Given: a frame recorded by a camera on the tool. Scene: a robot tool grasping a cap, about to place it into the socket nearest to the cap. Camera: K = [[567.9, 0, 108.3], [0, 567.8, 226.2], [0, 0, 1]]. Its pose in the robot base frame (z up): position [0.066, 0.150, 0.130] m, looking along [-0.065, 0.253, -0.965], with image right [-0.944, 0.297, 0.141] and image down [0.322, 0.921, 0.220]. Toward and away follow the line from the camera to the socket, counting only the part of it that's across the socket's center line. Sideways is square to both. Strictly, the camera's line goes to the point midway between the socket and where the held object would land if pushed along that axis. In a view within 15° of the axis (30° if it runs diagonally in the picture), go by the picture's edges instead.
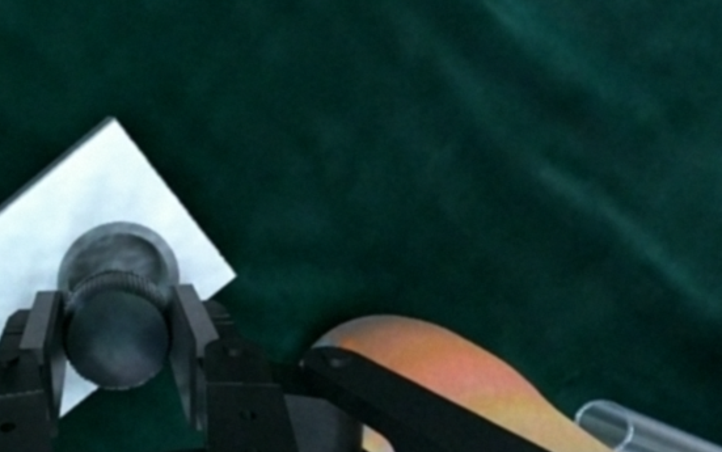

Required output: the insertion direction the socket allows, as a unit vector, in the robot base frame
[0.00, 0.00, -1.00]
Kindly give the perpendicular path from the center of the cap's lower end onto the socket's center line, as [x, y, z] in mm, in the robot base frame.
[-4.6, -6.3, 0.0]
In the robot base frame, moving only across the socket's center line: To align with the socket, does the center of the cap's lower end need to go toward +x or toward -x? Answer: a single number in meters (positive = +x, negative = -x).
-0.0046
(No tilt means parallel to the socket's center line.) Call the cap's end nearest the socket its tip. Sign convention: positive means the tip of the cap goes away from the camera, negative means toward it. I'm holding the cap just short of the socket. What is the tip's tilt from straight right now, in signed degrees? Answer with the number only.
4
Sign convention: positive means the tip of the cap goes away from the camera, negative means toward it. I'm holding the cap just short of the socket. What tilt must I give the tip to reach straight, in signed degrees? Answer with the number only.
-4
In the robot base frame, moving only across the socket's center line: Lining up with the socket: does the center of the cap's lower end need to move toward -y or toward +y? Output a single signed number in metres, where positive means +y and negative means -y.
-0.0063
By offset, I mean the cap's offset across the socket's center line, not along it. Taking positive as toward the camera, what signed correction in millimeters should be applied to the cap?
+5.8 mm
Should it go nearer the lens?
Yes
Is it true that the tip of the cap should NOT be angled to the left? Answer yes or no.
no
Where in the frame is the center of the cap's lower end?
(115, 317)
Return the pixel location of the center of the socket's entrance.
(119, 282)
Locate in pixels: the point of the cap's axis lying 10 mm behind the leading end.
(116, 330)
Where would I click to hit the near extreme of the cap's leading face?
(95, 271)
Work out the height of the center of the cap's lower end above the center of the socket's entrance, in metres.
0.0098
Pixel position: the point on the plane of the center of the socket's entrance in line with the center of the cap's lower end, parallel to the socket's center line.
(110, 305)
